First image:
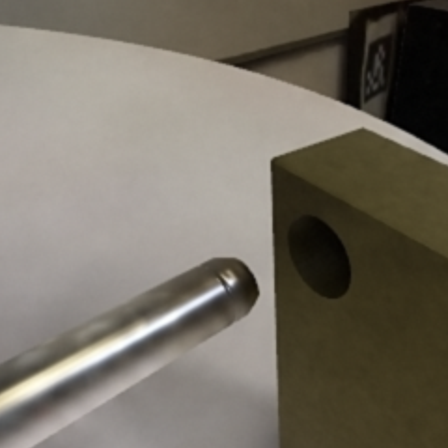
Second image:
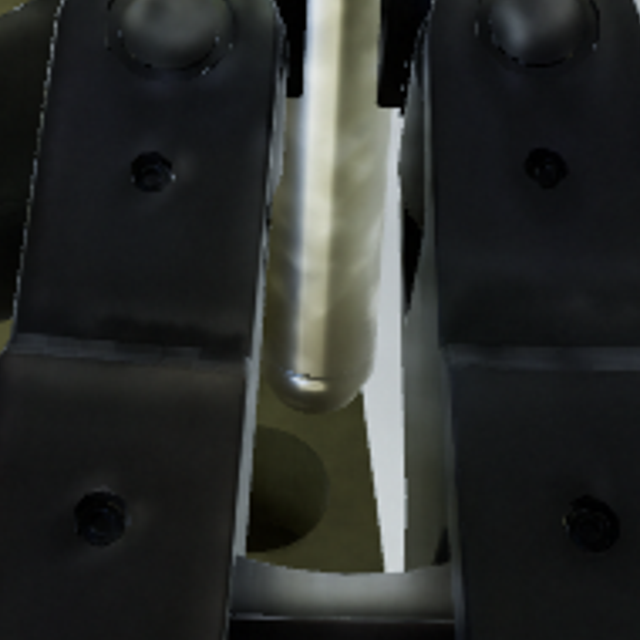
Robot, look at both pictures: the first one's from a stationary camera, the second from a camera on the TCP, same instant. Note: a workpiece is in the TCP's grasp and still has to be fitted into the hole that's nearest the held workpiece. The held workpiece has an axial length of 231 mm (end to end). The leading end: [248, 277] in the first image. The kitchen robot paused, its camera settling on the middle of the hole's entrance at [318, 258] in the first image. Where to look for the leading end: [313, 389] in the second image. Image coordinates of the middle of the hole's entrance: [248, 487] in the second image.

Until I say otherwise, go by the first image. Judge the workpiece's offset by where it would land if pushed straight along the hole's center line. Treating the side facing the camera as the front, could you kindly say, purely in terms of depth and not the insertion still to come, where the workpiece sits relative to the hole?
Behind it
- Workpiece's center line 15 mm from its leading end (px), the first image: [167, 317]
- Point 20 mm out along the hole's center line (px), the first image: [223, 311]
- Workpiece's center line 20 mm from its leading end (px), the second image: [323, 229]
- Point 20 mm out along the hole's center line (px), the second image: [248, 337]
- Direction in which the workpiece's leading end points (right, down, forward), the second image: [-0.04, 0.75, 0.67]
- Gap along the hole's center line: 0.0104 m
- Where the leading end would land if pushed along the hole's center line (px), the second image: [311, 464]
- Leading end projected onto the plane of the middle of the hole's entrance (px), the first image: [293, 254]
